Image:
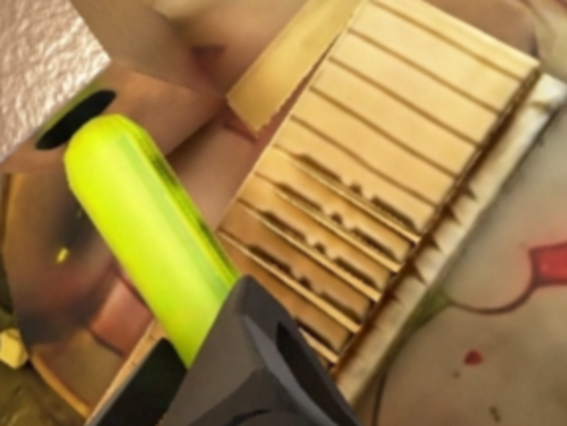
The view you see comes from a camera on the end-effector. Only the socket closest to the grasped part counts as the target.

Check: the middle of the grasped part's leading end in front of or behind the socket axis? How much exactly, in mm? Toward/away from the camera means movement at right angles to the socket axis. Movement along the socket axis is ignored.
4 mm behind

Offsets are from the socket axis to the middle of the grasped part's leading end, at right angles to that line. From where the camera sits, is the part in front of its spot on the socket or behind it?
behind

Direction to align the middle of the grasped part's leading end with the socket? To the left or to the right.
Left

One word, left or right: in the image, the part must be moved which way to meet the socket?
left
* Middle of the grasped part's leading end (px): x=88, y=128
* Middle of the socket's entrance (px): x=76, y=120
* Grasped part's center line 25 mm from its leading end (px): x=140, y=207
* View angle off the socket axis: 69°
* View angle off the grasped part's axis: 69°
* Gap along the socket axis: 2 mm
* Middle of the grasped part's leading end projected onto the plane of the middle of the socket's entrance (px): x=84, y=121
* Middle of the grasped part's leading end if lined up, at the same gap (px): x=80, y=128
